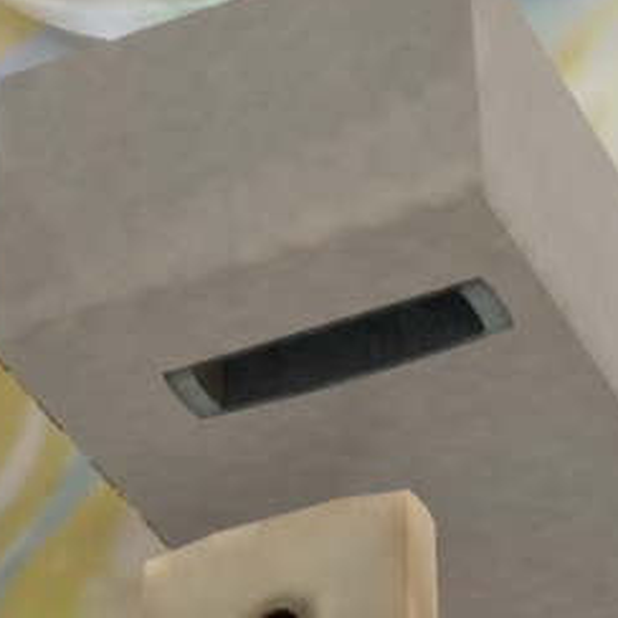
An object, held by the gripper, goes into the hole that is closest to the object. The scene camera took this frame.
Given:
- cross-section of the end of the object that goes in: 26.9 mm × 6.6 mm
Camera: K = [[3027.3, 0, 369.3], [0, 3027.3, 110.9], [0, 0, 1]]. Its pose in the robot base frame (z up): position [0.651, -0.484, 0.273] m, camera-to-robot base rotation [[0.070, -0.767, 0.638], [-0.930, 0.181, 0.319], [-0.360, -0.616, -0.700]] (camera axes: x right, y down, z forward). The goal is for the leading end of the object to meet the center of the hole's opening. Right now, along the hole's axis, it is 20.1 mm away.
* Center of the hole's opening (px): (338, 352)
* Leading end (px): (287, 529)
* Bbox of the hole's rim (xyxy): [197, 292, 480, 406]
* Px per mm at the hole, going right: 10.7
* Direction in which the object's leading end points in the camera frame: [0.00, -0.72, 0.69]
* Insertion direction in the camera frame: [-0.03, -0.74, 0.67]
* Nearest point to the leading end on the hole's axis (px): (343, 533)
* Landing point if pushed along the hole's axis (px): (285, 349)
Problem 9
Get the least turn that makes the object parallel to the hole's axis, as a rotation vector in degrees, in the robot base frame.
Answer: [0, -2, 1]
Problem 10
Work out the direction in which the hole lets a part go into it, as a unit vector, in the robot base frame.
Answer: [0.99, 0.11, 0.00]
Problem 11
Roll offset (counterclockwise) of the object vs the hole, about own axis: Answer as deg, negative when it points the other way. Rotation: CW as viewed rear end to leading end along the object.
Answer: 1
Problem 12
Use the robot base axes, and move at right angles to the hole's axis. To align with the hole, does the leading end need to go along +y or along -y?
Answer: -y
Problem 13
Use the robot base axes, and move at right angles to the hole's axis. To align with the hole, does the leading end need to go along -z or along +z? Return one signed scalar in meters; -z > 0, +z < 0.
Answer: 0.002
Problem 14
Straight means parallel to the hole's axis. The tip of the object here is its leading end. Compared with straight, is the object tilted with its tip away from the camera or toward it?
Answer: It's tilted with its tip away from the camera.
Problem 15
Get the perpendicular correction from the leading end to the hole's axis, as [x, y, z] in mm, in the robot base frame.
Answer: [0.5, -4.4, -2.4]
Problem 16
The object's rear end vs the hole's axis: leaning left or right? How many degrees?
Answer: 2° left
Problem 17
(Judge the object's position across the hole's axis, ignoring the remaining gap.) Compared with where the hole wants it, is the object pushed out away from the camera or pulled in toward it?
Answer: Pulled in
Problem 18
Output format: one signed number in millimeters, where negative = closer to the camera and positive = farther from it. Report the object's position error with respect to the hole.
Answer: -1
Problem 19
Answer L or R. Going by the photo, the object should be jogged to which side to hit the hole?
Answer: R
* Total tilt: 2°
